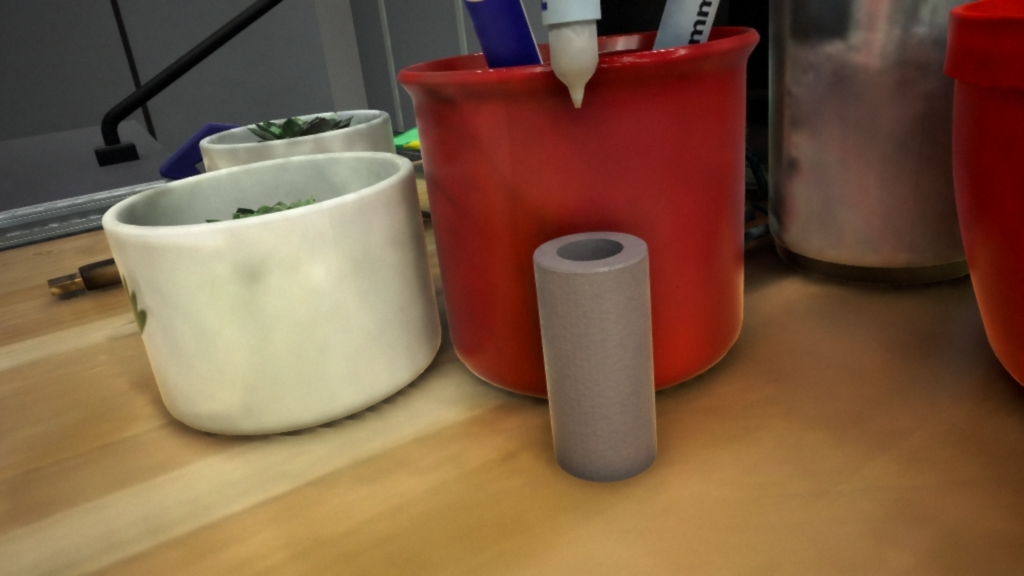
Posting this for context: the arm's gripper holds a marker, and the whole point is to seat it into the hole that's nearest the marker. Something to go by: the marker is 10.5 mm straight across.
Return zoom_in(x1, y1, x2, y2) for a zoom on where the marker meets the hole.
zoom_in(460, 0, 810, 350)
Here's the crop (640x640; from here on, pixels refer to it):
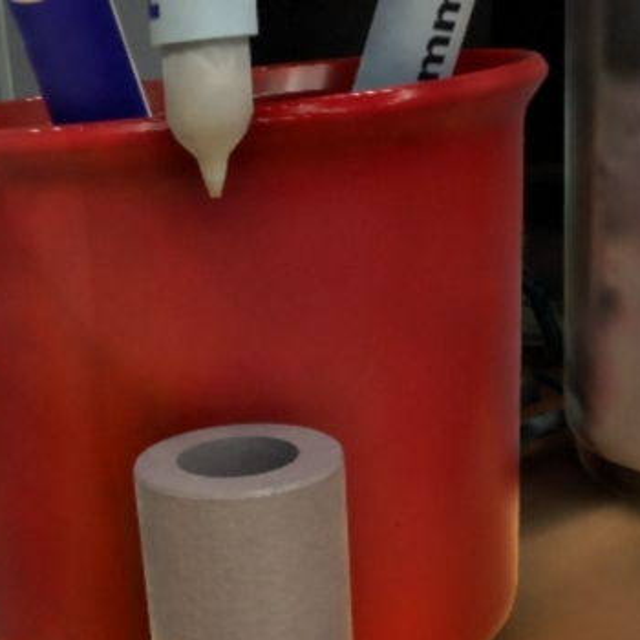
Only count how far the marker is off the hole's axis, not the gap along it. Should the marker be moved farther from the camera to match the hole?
No
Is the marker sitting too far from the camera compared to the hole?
Yes
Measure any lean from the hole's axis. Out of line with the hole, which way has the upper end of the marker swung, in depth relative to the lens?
Away from the lens
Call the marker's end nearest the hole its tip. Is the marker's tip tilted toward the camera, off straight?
Yes.
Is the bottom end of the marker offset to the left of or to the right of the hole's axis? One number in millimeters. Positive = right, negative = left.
-0.1
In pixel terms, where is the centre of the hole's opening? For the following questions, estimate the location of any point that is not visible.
(237, 456)
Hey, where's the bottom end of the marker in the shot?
(215, 196)
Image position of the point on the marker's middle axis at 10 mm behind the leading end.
(208, 94)
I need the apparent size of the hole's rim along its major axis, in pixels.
123 px
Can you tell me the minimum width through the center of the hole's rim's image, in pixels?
40 px
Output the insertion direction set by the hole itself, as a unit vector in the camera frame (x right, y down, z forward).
[0.11, 0.92, 0.37]
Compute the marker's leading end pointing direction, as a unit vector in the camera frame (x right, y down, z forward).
[0.11, 0.94, 0.33]
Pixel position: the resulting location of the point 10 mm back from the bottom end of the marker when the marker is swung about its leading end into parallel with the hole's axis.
(207, 94)
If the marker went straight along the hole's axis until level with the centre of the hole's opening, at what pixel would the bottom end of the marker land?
(235, 443)
